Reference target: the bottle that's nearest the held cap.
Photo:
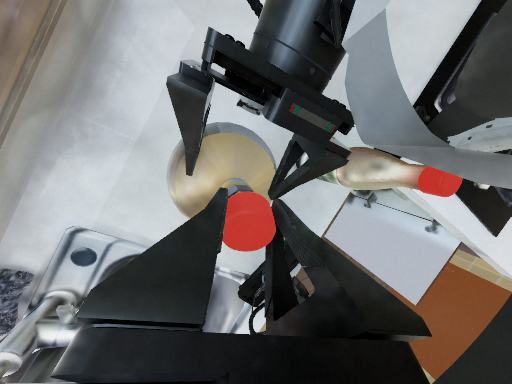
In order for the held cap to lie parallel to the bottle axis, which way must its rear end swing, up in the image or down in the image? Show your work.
Leading end at x=246, y=211
20 mm back along its center line: x=247, y=233
If it were straight, that would be at x=254, y=224
The difference has a component of 9.6 px down in the image
At about 1.68 px/mm, that's 9.6 / 1.68 = 5.7 mm
Its rear end leans asin(5.7 / 20) = 17° that way, so its leading end points up in the image
Answer: up
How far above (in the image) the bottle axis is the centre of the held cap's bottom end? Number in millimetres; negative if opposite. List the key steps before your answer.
Leading end at x=246, y=211, bottle at x=243, y=207
Gap along the axis ≈ 7.7 mm
Pushed straight on, it lands at x=244, y=207
Its miss has a component of 0.3 px down in the image
Scale that way ≈ 1.37 px/mm
Offset = 0.3 / 1.37 = 0.2 mm
Answer: -0.2
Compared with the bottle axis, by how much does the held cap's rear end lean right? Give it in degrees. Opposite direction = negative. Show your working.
Leading end at x=246, y=211
20 mm back along its center line: x=247, y=233
If it were straight, that would be at x=254, y=224
The difference has a component of 6.6 px left
At about 1.79 px/mm, that's 6.6 / 1.79 = 3.7 mm
Its rear end leans asin(3.7 / 20) = 11° that way, so its leading end points right
Answer: -11
